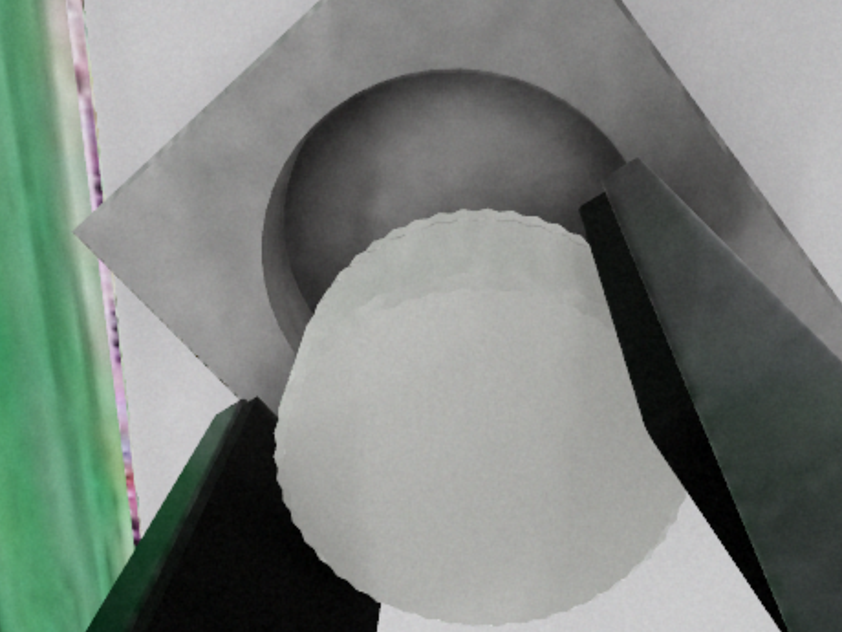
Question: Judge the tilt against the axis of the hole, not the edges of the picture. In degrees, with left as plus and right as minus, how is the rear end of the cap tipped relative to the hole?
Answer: -2°
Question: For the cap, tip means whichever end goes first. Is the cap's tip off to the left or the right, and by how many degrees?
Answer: The left, 2°
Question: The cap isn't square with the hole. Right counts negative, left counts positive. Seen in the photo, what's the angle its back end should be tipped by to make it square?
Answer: 2°
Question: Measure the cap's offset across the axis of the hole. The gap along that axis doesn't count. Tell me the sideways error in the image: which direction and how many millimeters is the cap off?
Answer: Right, 4.0 mm
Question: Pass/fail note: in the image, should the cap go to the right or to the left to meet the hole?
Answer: To the left
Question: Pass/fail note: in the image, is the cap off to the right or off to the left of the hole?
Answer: Off to the right
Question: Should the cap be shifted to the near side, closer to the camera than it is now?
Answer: Yes
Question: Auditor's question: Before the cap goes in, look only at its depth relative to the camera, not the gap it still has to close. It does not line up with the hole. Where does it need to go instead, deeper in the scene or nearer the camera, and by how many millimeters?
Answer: Nearer the camera, 10.5 mm
